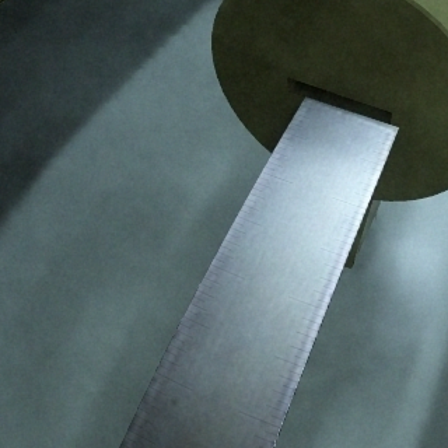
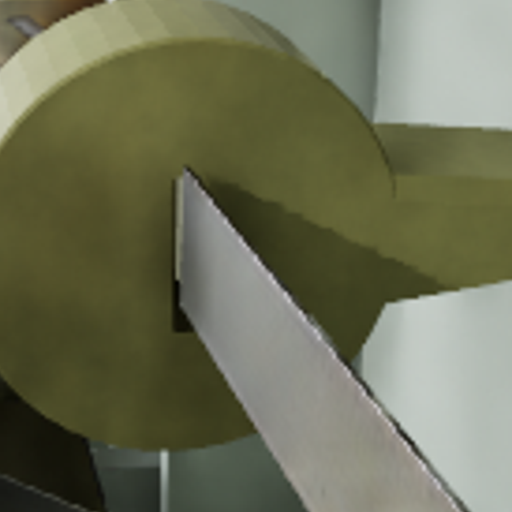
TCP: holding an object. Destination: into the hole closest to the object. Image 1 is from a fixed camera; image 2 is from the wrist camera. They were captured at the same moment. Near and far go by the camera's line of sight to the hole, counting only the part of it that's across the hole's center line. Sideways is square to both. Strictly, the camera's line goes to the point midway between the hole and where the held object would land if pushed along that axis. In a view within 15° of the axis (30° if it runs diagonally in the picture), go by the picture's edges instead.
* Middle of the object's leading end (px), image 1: (351, 113)
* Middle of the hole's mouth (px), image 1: (337, 101)
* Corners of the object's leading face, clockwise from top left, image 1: (305, 96), (399, 127), (399, 130), (305, 99)
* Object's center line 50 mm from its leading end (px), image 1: (268, 284)
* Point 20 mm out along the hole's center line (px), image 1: (304, 155)
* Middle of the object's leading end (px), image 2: (184, 236)
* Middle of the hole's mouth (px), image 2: (187, 256)
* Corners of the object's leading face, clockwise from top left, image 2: (182, 165), (189, 165), (185, 304), (179, 305)
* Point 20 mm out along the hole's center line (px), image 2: (211, 302)
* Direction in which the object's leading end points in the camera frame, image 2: [-0.23, -0.32, 0.92]
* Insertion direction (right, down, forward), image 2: [-0.19, -0.35, 0.92]
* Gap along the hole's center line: 3.4 mm
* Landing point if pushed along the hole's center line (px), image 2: (180, 229)
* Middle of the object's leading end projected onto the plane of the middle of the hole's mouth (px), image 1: (356, 104)
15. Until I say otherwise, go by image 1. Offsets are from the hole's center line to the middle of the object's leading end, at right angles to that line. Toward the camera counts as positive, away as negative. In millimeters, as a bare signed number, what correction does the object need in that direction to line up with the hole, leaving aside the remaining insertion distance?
-2.9
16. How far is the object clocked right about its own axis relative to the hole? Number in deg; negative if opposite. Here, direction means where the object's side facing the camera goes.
1.5
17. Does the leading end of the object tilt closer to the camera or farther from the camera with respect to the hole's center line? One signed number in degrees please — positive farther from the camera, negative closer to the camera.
-1.6
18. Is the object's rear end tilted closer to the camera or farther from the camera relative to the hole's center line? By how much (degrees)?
Farther, 1.6 deg
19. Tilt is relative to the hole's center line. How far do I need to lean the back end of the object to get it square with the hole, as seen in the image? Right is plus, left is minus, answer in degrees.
-2.8°
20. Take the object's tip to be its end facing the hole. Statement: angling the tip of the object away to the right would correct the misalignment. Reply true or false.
true
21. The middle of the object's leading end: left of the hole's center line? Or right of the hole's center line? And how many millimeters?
Right, 4.5 mm
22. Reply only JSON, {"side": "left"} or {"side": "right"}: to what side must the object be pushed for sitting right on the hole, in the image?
{"side": "left"}
